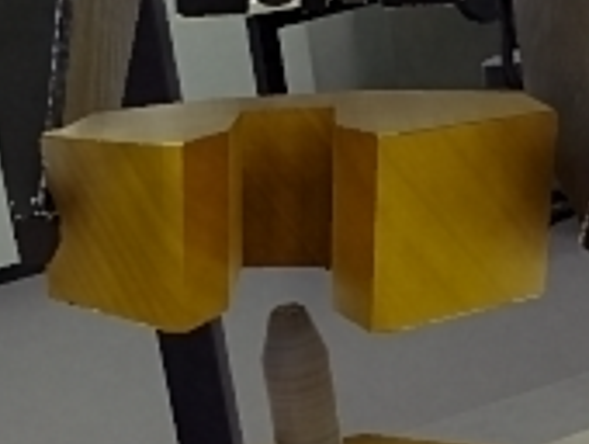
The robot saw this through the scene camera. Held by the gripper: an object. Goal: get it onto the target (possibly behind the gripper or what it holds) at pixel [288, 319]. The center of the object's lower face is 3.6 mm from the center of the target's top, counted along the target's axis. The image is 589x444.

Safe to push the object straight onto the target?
Not yet. Swing the object's top 9° to the left, pivoting on its lower end. Then push it straight on.
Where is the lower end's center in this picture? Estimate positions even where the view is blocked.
[284, 276]
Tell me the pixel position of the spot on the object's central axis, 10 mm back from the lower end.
[286, 151]
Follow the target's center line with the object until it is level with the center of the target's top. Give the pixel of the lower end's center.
[291, 318]
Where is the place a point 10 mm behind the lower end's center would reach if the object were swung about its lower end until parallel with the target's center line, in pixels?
[265, 154]
